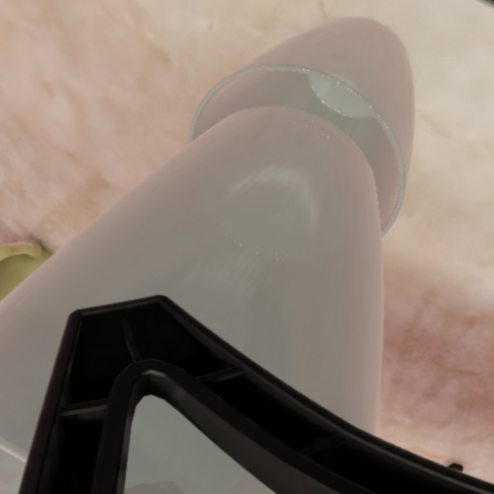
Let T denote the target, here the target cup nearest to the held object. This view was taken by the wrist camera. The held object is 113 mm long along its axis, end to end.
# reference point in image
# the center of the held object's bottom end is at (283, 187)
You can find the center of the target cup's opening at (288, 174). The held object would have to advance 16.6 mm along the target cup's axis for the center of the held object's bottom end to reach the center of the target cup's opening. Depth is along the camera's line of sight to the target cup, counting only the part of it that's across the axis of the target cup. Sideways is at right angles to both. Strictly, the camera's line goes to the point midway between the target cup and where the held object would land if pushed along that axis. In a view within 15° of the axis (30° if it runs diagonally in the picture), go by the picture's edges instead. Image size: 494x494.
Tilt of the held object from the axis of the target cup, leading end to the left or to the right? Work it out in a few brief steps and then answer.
Leading end at (283, 187)
50 mm back along its center line: (228, 305)
If it were straight, that would be at (208, 292)
The difference has a component of 23.3 px to the right
At about 4.22 px/mm, that's 23.3 / 4.22 = 5.5 mm
Its tail end leans asin(5.5 / 50) = 6° that way, so its leading end points to the left
Final answer: Left
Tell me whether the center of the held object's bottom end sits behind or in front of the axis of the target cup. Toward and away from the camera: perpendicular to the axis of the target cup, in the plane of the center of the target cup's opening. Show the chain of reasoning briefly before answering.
Leading end at (283, 187), target cup at (288, 174)
Gap along the axis ≈ 16.6 mm
Pushed straight in, it lands at (300, 162)
Its miss has a component of 16.6 px toward the viewer
Scale that way ≈ 2.4 px/mm
Offset = 16.6 / 2.4 = 6.9 mm
Final answer: In front
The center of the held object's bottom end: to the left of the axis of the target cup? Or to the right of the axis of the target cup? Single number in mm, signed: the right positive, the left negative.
0.8
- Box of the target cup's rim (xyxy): [192, 70, 398, 259]
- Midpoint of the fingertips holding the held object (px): (137, 431)
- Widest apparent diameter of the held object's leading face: 185 px
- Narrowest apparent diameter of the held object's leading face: 145 px
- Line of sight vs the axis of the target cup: 36°
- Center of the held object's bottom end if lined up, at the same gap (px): (271, 200)
